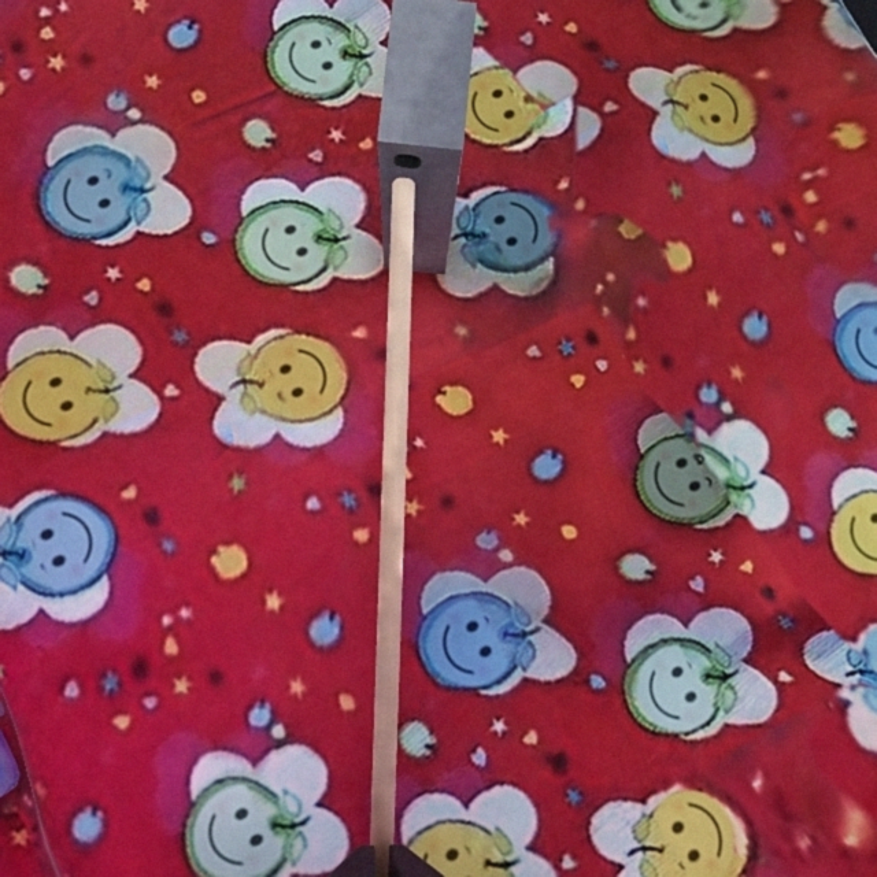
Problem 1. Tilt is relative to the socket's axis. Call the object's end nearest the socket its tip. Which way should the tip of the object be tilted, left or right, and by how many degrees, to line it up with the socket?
Right, 4 degrees
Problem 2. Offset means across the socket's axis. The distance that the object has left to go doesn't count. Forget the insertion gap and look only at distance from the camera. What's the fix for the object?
Move it away from the camera.
